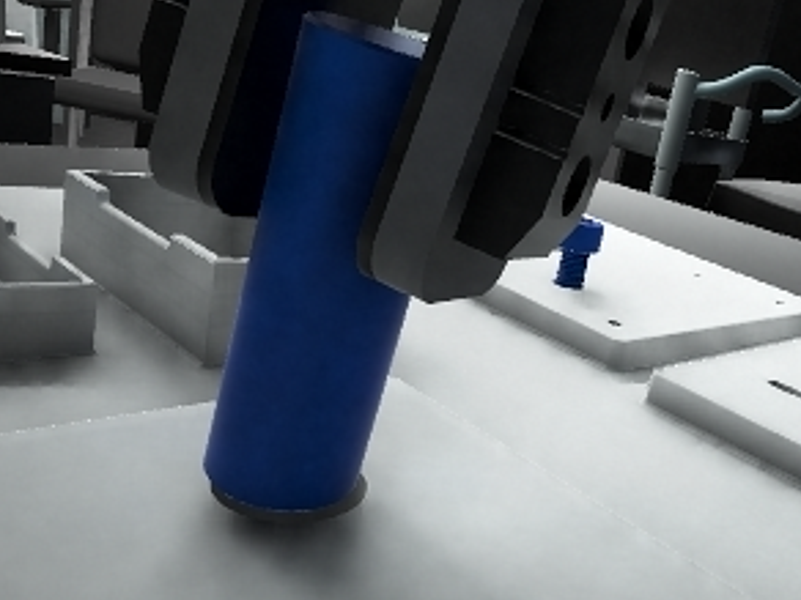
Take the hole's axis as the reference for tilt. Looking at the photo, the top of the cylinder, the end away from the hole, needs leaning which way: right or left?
left
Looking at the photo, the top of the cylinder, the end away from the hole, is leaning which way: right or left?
right
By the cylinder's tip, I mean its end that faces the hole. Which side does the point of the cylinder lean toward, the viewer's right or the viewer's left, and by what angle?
The viewer's left, 5°
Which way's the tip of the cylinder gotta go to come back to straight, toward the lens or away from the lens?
Toward
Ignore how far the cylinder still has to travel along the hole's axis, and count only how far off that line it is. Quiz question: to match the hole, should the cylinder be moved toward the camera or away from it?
Away from it
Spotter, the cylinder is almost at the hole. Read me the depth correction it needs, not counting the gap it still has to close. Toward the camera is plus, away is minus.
-3.4 mm
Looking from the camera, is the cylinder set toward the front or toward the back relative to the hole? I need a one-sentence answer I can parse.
It is set toward the front.
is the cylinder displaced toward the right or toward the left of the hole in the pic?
toward the left
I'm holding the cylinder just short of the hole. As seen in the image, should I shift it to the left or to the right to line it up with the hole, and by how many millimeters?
To the right, 1.1 mm
